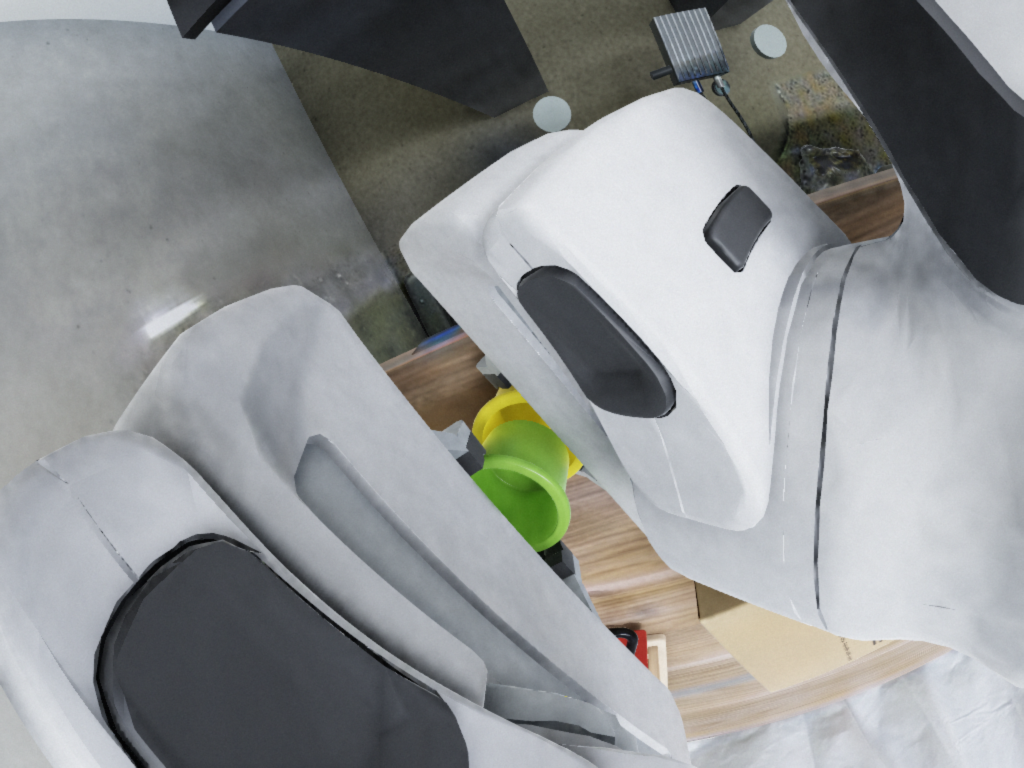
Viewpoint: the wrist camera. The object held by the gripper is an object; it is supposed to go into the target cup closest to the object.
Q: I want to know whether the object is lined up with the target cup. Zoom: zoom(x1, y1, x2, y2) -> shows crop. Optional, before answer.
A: zoom(430, 350, 630, 550)
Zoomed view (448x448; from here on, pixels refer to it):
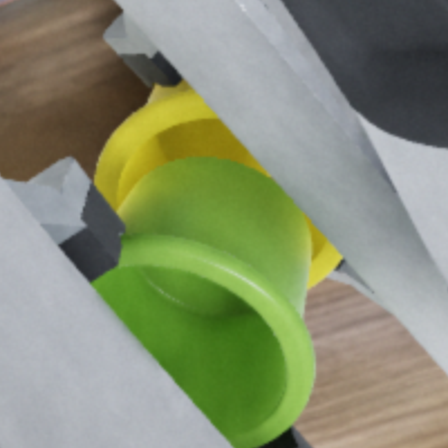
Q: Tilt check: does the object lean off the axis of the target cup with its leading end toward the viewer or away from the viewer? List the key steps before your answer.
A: Leading end at [215, 239]
30 mm back along its center line: [178, 334]
If it were straight, that would be at [196, 342]
The difference has a component of 3.9 px toward the viewer
At about 3.9 px/mm, that's 3.9 / 3.9 = 1.0 mm
Its rear end leans asin(1.0 / 30) = 2° that way, so its leading end points away from the viewer
=> away
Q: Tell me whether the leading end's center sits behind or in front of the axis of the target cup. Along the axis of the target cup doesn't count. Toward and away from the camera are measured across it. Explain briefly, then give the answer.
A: Leading end at [215, 239], target cup at [224, 211]
Gap along the axis ≈ 4.4 mm
Pushed straight in, it lands at [218, 226]
Its miss has a component of 15.2 px away from the viewer
Scale that way ≈ 3.83 px/mm
Offset = 15.2 / 3.83 = 4.0 mm
=> behind
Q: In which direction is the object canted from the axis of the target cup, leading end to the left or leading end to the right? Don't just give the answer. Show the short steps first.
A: Leading end at [215, 239]
30 mm back along its center line: [178, 334]
If it were straight, that would be at [196, 342]
The difference has a component of 19.1 px to the left
At about 5.6 px/mm, that's 19.1 / 5.6 = 3.4 mm
Its rear end leans asin(3.4 / 30) = 7° that way, so its leading end points to the right
=> right
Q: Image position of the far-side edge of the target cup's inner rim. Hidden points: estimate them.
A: [209, 291]
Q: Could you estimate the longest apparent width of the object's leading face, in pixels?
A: 195
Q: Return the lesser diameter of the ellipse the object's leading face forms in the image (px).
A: 153
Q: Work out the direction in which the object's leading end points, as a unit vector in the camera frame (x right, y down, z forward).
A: [0.25, -0.44, 0.87]
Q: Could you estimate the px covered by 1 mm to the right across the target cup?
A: 4.9
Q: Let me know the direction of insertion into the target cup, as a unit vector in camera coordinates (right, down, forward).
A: [0.14, -0.49, 0.86]
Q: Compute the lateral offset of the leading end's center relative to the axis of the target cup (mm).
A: 4.0
